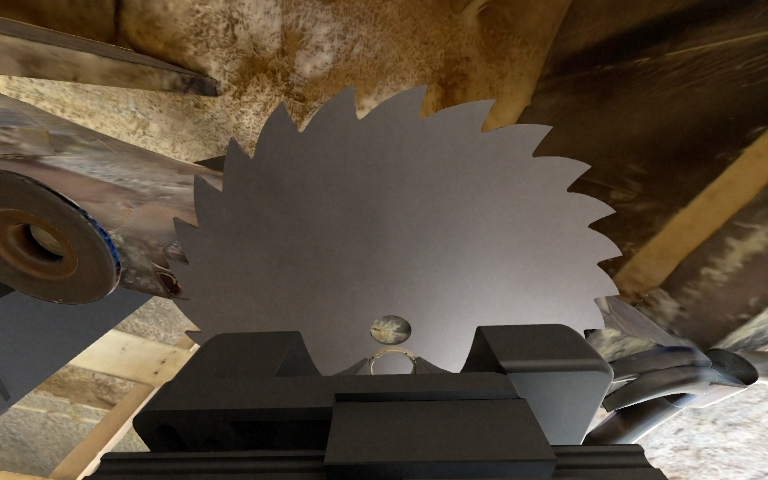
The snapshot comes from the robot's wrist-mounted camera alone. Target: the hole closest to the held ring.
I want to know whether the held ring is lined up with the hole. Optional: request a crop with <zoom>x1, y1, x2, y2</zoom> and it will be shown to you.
<zoom>330, 280, 460, 410</zoom>
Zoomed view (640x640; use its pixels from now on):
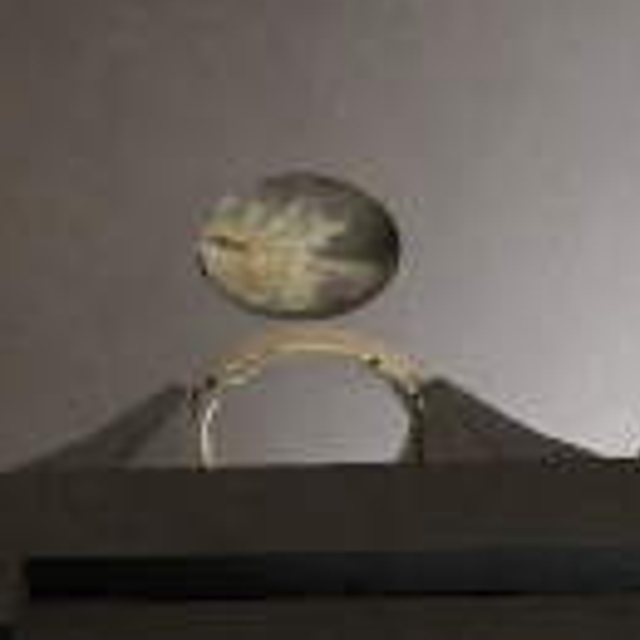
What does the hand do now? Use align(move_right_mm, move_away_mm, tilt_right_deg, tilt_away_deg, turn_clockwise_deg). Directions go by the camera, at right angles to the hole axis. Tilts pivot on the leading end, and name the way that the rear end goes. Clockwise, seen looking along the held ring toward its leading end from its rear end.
align(-0.8, 2.7, 0, 6, 0)
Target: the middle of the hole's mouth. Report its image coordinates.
[298, 251]
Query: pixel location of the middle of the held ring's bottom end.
[308, 419]
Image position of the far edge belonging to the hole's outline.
[300, 323]
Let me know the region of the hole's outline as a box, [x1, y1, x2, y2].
[196, 174, 401, 322]
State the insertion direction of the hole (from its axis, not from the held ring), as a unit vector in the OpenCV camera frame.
[0.01, -0.45, 0.89]
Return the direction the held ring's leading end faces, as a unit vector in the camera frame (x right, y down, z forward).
[0.01, -0.35, 0.94]
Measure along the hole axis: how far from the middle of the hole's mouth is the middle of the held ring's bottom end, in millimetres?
29 mm
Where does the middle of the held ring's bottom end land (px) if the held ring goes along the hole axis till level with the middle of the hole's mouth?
[303, 237]
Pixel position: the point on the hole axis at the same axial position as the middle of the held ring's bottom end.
[302, 433]
